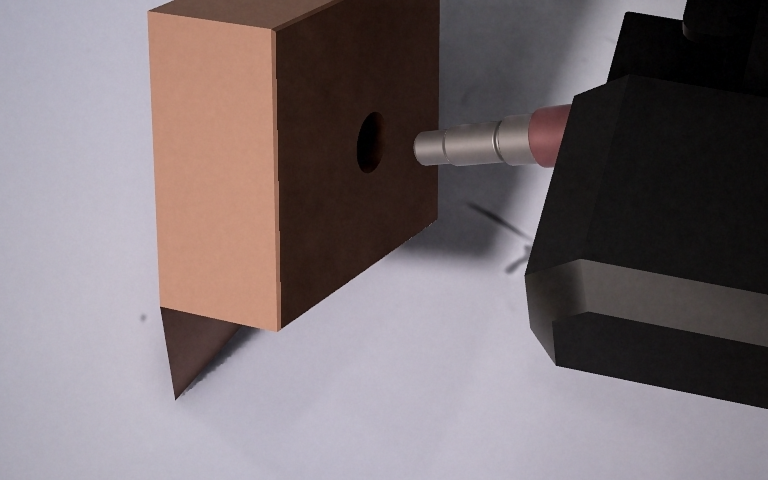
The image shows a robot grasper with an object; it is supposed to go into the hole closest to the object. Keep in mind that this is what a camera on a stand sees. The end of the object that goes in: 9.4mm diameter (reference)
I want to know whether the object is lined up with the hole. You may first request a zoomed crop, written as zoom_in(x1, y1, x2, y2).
zoom_in(290, 0, 620, 330)
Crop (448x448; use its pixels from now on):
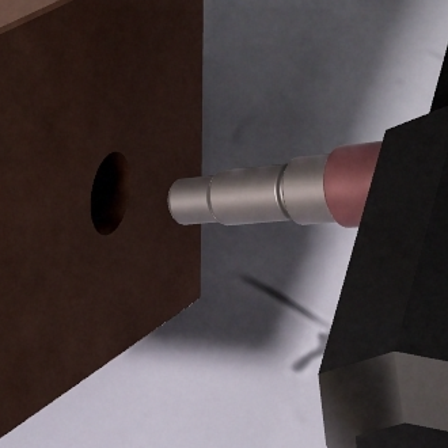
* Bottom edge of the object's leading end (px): [178, 225]
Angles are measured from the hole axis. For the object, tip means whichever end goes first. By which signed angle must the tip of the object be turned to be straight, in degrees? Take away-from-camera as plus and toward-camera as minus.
-10°
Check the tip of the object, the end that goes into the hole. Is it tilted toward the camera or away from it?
Away from it
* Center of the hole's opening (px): [110, 193]
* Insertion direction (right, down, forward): [-0.88, -0.17, 0.44]
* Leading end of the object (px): [178, 202]
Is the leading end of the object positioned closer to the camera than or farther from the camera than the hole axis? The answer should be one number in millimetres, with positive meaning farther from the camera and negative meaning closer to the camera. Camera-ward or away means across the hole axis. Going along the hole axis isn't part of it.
-2.7
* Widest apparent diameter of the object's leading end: 46 px
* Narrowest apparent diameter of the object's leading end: 26 px
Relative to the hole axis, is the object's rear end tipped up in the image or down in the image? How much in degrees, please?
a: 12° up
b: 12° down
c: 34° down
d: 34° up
a
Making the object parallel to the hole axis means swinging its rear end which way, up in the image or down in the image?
Down
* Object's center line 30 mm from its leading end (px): [328, 188]
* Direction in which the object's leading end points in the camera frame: [-0.81, 0.05, 0.59]
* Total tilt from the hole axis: 16°
